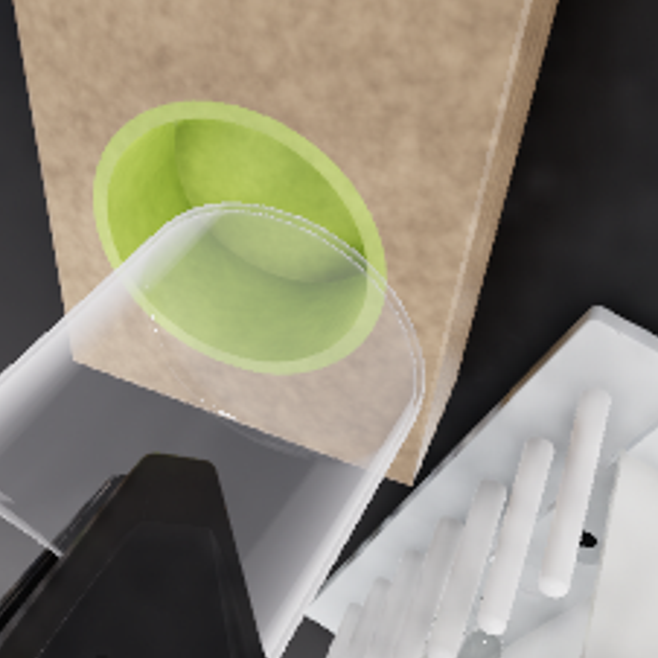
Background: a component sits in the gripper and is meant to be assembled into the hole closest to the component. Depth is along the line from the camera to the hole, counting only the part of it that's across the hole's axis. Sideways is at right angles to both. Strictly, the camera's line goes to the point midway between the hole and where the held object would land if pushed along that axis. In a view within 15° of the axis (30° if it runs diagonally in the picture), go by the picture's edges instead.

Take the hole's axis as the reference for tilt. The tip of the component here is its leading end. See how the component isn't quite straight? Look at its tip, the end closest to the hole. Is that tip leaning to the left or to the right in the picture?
Right
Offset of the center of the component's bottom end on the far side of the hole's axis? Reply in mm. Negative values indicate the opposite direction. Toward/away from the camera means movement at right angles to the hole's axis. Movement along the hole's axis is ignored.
-10
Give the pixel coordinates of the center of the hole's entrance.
(228, 251)
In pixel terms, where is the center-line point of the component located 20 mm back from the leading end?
(232, 389)
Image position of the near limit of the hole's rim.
(293, 150)
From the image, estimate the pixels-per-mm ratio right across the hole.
3.9
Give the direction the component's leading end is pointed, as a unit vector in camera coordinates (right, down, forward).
[0.55, -0.58, 0.60]
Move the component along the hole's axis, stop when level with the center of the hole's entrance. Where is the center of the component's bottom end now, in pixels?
(313, 277)
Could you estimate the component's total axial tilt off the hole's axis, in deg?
4.1°
